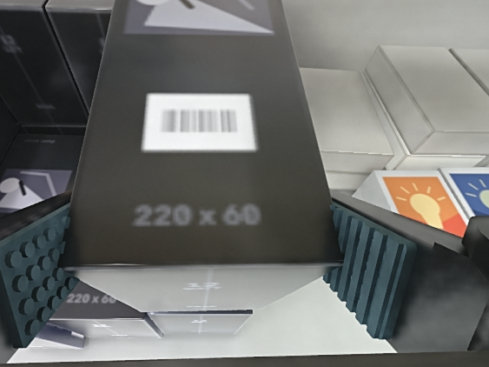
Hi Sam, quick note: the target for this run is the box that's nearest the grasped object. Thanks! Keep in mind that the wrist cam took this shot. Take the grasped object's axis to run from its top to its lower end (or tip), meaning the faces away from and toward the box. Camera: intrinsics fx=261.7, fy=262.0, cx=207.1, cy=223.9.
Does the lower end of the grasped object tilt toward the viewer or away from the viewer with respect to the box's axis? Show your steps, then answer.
Lower end at (199,179)
50 mm back along its center line: (200,129)
If it were straight, that would be at (200,123)
The difference has a component of 5.9 px toward the viewer
At about 1.19 px/mm, that's 5.9 / 1.19 = 5.0 mm
Its top leans asin(5.0 / 50) = 6° that way, so its lower end points away from the viewer
Final answer: away
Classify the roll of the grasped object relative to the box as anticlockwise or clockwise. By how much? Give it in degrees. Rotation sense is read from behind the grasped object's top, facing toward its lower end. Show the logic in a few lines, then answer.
Across its lower end, its midline runs from (150,179) to (249,179)
Matched to the box, that would run from (150,178) to (249,180)
So it's rolled about 1° anticlockwise
Final answer: 1 degree anticlockwise
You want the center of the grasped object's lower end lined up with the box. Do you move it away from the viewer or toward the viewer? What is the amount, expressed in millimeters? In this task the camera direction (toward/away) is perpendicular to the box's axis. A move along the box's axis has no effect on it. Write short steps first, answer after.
Lower end at (199,179), box at (201,202)
Gap along the axis ≈ 34.7 mm
Pushed straight on, it lands at (199,205)
Its miss has a component of 3.1 px toward the viewer
Scale that way ≈ 0.96 px/mm
Offset = 3.1 / 0.96 = 3.2 mm
Final answer: 3.2 mm away
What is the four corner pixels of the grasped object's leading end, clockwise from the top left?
(157,90), (239,91), (262,309), (139,312)
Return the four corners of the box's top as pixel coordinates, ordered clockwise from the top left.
(166,127), (237,129), (253,315), (145,314)
